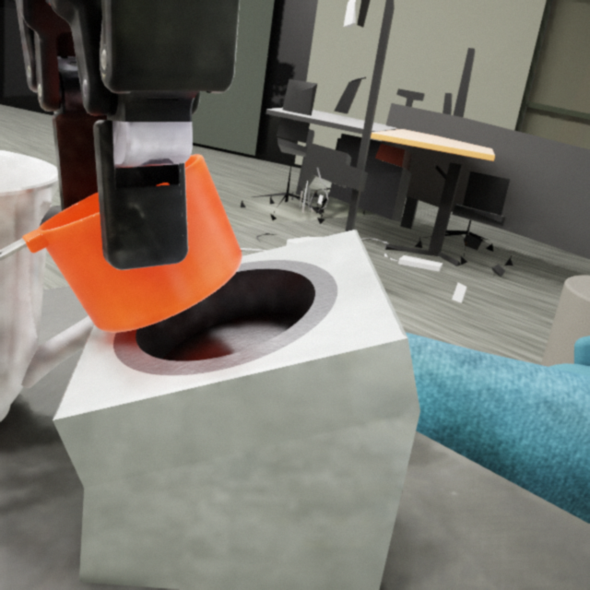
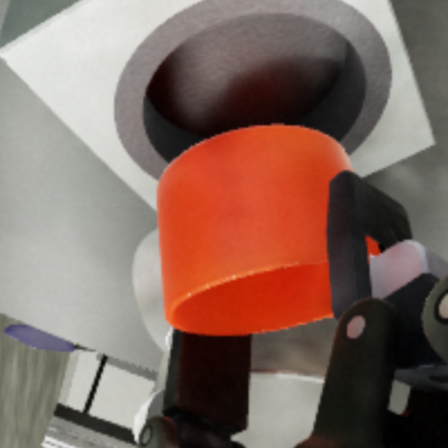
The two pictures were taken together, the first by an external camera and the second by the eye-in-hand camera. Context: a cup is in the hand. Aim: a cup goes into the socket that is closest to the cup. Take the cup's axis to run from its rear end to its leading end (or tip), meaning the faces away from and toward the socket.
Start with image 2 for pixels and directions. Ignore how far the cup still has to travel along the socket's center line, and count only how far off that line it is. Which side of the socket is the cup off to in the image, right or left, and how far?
Left, 6 mm
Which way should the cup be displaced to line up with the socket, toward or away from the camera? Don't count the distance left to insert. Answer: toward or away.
toward
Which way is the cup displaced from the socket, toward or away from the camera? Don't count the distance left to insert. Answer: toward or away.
away
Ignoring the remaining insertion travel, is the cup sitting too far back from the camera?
Yes.
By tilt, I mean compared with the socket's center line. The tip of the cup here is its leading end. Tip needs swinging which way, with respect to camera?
Away from the camera.
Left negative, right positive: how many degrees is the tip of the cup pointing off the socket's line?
2°
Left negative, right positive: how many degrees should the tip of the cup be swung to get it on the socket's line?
-2°
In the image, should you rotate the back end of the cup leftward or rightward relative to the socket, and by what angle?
Rightward, 2°
